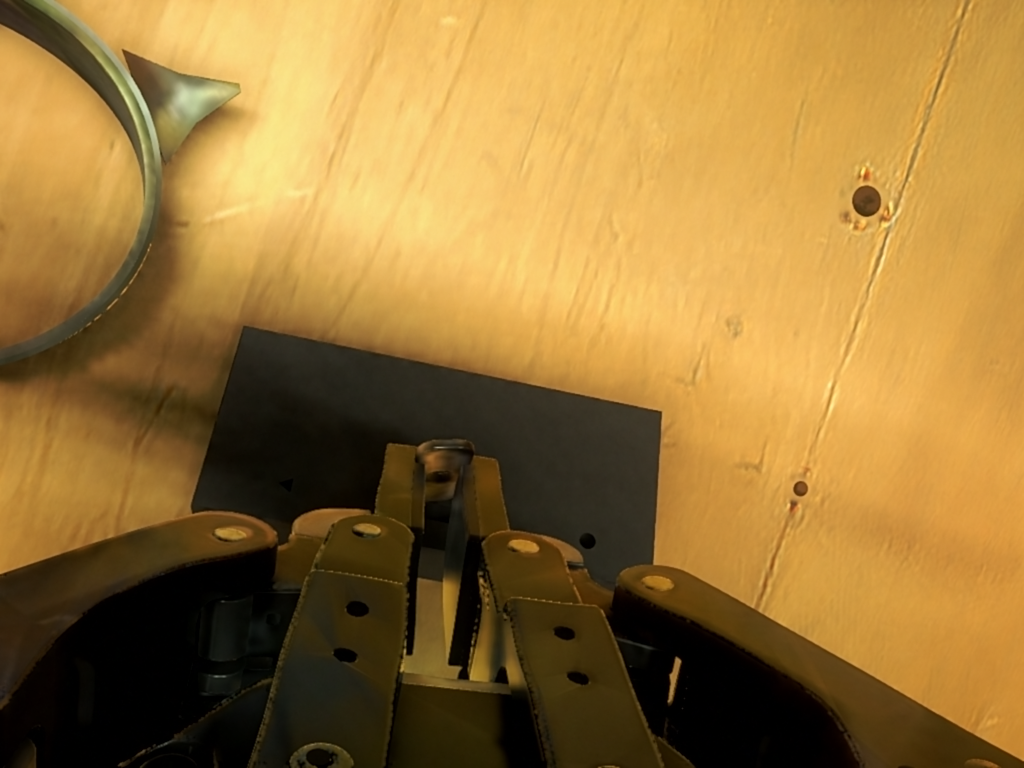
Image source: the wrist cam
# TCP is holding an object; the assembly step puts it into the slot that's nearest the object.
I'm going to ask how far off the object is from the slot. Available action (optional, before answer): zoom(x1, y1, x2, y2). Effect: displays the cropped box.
zoom(350, 370, 510, 530)
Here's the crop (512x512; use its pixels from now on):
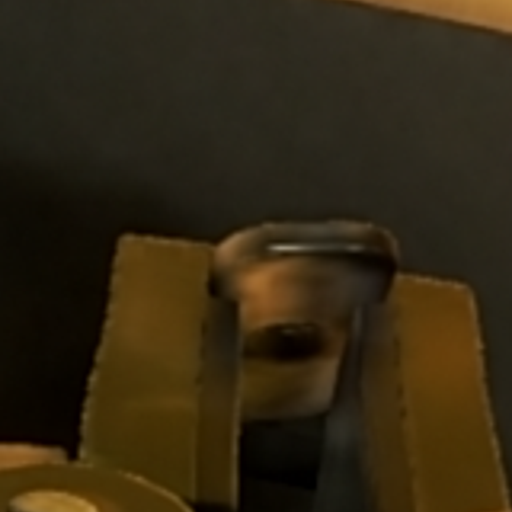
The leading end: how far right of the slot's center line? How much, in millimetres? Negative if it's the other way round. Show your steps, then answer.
Leading end at (259, 407), slot at (288, 458)
Gap along the axis ≈ 6.7 mm
Pushed straight in, it lands at (245, 445)
Its miss has a component of 44.6 px left
Scale that way ≈ 16.23 px/mm
Offset = 44.6 / 16.23 = 2.7 mm
So: -2.7
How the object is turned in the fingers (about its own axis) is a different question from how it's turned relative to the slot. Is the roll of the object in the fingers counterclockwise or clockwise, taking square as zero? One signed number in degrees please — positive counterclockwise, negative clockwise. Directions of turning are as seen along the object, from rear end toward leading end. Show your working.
Across its leading end, its midline runs from (188, 409) to (329, 404)
Square in the fingers, that would run from (188, 397) to (329, 416)
So it's rolled about 10° counterclockwise
So: 10
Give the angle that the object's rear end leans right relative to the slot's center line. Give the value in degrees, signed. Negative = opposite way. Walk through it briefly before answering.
Leading end at (259, 407)
20 mm back along its center line: (302, 278)
If it were straight, that would be at (305, 279)
The difference has a component of 3.1 px left
At about 18.4 px/mm, that's 3.1 / 18.4 = 0.2 mm
Its rear end leans asin(0.2 / 20) = 1° that way, so its leading end points right
So: -1
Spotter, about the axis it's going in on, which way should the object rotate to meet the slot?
Clockwise
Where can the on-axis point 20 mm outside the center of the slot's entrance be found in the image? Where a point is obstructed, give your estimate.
(335, 339)
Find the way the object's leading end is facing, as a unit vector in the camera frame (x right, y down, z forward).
[-0.19, 0.45, 0.87]
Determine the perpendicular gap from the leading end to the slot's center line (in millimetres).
2.8
